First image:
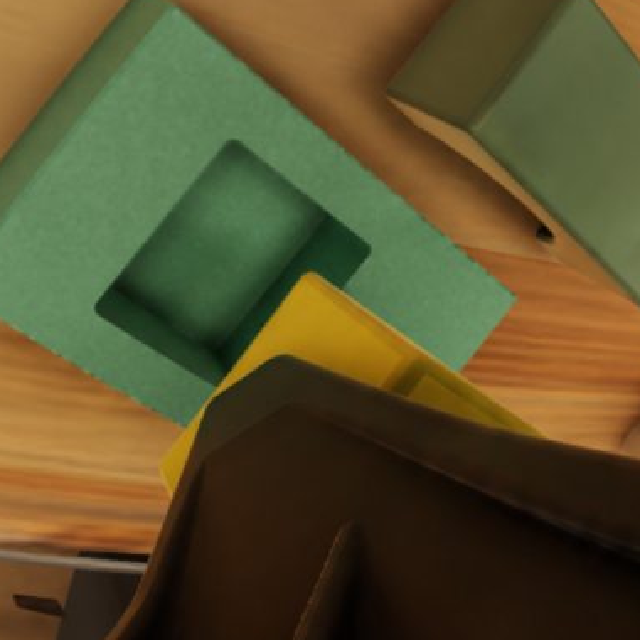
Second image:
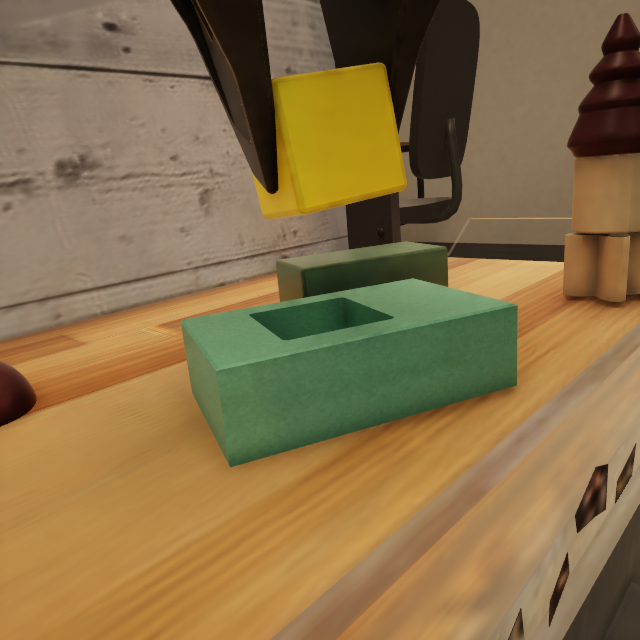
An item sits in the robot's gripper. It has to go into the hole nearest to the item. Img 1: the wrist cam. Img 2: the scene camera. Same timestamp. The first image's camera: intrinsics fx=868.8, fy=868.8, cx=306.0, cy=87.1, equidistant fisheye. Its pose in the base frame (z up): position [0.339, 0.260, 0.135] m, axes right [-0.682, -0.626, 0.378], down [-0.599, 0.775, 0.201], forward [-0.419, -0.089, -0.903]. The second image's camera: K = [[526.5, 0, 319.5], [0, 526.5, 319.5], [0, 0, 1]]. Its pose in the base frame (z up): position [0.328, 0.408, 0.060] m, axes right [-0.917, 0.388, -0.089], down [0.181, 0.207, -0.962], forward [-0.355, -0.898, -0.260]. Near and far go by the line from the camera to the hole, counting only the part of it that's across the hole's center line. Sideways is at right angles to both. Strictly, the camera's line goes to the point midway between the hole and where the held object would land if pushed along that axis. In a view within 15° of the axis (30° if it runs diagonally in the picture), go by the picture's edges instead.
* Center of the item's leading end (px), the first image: [317, 422]
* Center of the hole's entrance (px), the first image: [238, 279]
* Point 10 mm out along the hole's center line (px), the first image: [261, 308]
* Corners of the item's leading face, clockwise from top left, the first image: [304, 264], [464, 377], [328, 555], [152, 464]
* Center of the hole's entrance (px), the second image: [317, 316]
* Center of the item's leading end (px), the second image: [331, 206]
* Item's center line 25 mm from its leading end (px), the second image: [309, 104]
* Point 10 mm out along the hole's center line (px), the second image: [314, 280]
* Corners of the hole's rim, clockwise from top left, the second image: [247, 314], [343, 296], [396, 317], [283, 341]
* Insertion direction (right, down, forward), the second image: [0.09, 0.96, 0.26]
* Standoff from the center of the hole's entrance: 29 mm
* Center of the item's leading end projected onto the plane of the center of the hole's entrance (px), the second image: [340, 316]
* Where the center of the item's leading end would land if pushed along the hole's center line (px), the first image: [241, 320]

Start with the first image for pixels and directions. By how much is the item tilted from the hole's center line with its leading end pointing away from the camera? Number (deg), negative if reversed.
7

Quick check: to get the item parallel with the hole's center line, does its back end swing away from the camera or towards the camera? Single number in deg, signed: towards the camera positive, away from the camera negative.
-7

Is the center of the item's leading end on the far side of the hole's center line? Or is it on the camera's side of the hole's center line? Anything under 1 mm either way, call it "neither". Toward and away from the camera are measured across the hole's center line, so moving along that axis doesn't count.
Far side

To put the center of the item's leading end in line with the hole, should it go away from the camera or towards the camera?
Towards

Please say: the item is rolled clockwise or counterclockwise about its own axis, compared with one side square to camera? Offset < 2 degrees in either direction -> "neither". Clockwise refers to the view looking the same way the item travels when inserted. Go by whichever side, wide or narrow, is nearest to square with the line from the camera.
Counterclockwise

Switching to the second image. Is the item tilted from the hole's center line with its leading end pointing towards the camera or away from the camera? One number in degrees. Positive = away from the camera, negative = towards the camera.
-1

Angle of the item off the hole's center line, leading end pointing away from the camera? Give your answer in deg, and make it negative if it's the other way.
-1
